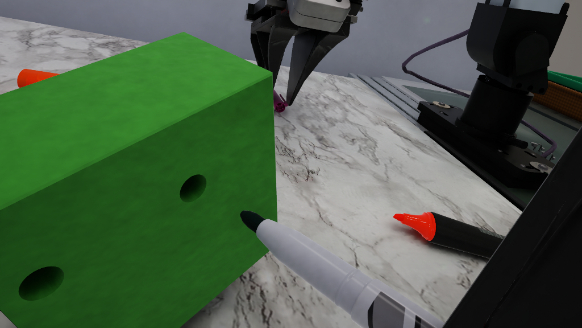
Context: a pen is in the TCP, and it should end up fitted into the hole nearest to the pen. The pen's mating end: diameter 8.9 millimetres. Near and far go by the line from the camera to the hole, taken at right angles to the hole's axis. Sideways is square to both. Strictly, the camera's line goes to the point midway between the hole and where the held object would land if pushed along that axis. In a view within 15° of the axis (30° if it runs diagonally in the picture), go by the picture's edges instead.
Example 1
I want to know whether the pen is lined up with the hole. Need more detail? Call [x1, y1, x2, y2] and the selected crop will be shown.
[150, 120, 350, 320]
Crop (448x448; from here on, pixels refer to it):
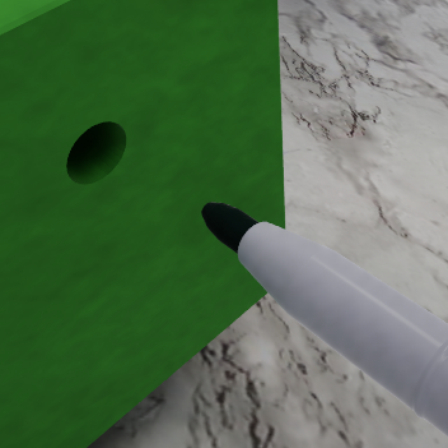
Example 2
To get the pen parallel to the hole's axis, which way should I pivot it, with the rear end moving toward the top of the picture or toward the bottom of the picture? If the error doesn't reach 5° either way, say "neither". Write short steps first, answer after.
Leading end at (204, 207)
30 mm back along its center line: (396, 342)
If it were straight, that would be at (395, 354)
The difference has a component of 10.2 px toward the top of the picture
At about 9.81 px/mm, that's 10.2 / 9.81 = 1.0 mm
Its rear end leans asin(1.0 / 30) = 2° that way, so its leading end points toward the bottom of the picture
Answer: neither
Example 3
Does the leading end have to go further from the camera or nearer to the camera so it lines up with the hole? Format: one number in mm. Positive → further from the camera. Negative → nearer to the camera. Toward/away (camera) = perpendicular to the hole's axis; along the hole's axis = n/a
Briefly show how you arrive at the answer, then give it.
Leading end at (204, 207), hole at (97, 153)
Gap along the axis ≈ 20.8 mm
Pushed straight in, it lands at (101, 127)
Its miss has a component of 12.9 px nearer to the camera
Scale that way ≈ 4.89 px/mm
Offset = 12.9 / 4.89 = 2.6 mm
Answer: +2.6
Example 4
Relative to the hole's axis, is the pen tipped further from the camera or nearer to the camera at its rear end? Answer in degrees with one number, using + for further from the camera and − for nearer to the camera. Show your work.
Leading end at (204, 207)
30 mm back along its center line: (396, 342)
If it were straight, that would be at (395, 354)
The difference has a component of 5.0 px nearer to the camera
At about 2.99 px/mm, that's 5.0 / 2.99 = 1.7 mm
Its rear end leans asin(1.7 / 30) = 3° that way, so its leading end points further from the camera
Answer: -3
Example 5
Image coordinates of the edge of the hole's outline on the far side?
(115, 167)
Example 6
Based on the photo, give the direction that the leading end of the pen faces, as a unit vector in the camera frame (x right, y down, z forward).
[-0.73, -0.39, 0.55]
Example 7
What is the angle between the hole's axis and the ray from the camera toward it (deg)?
49°
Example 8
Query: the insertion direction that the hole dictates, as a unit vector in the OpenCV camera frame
[-0.73, -0.45, 0.51]
